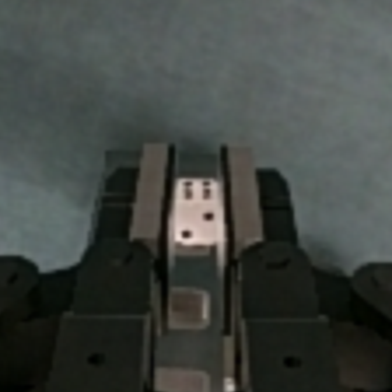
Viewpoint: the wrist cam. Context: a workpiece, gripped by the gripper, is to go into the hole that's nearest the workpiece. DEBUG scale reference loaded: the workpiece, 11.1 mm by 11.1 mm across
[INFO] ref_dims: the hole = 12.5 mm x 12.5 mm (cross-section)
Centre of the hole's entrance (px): [177, 308]
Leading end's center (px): [196, 232]
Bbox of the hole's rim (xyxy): [148, 290, 205, 326]
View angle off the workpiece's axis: 56 deg
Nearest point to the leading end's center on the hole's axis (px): [178, 235]
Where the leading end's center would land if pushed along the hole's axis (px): [194, 305]
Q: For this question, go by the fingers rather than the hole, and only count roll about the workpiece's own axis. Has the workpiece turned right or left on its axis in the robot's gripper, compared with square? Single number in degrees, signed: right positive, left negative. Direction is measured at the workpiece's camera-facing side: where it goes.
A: 1
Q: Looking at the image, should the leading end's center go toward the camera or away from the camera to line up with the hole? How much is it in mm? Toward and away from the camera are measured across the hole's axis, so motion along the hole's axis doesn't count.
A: Toward, 1.1 mm
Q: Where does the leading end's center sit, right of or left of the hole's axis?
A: Right
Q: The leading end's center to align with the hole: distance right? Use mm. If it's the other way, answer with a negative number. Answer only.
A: -4.0
